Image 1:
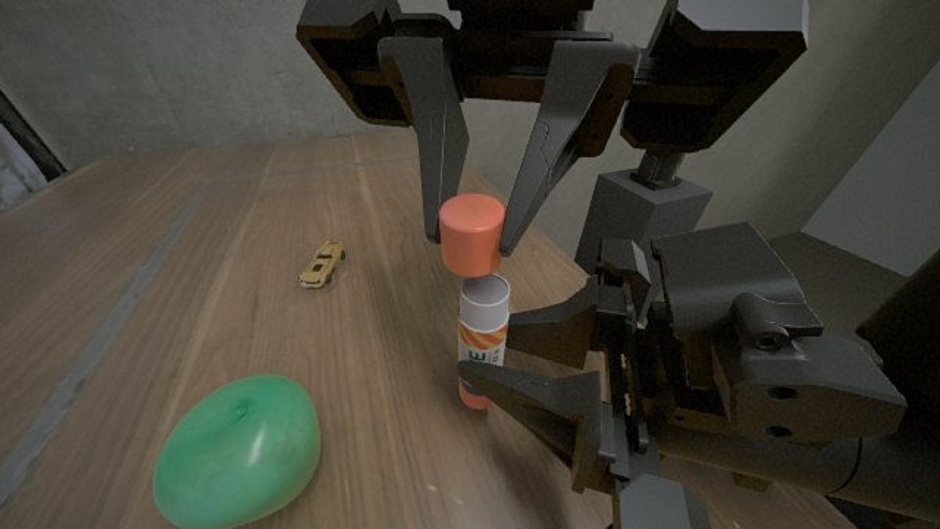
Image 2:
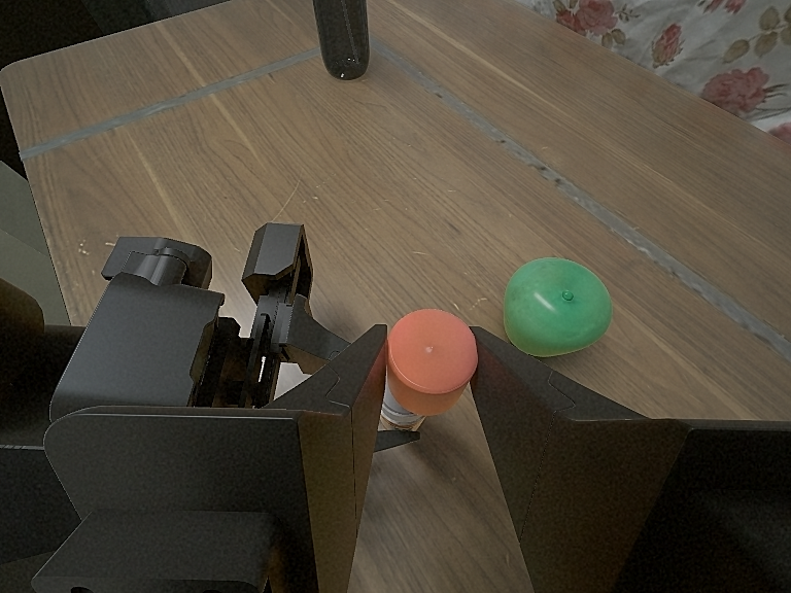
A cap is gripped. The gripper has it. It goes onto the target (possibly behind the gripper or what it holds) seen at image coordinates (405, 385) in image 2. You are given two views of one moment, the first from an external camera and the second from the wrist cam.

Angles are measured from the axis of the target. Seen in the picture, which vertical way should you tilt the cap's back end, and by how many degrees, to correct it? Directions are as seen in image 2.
Down, 5.7°
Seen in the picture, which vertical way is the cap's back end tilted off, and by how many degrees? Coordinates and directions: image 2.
Up, 5.7°
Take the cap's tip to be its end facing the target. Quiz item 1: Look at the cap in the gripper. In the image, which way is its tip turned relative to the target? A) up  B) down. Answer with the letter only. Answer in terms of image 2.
B
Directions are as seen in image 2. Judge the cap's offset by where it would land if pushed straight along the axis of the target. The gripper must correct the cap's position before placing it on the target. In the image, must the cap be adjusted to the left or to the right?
To the left
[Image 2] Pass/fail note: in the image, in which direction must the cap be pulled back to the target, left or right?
Left
